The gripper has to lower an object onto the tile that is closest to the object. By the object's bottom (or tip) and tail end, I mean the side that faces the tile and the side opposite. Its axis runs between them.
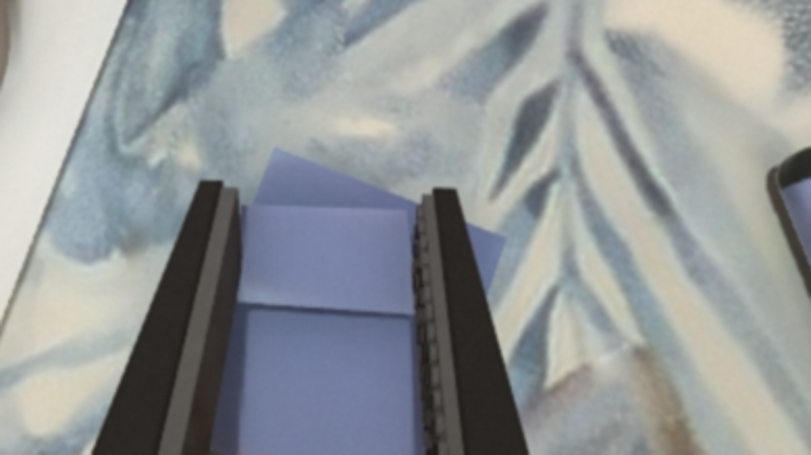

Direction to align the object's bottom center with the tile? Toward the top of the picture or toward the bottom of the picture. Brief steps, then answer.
Bottom at [328, 260], tile at [341, 326]
Gap along the axis ≈ 9.9 mm
Pushed straight on, it lands at [329, 266]
Its miss has a component of 59.4 px toward the top of the picture
Scale that way ≈ 4.84 px/mm
Offset = 59.4 / 4.84 = 12.3 mm
=> Down

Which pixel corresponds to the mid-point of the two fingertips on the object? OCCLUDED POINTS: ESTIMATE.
[326, 230]

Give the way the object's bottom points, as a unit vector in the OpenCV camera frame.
[0.04, 0.33, 0.94]

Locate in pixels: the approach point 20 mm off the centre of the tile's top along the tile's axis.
[340, 318]

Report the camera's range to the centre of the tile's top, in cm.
17.6 cm

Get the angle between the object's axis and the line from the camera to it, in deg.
7°
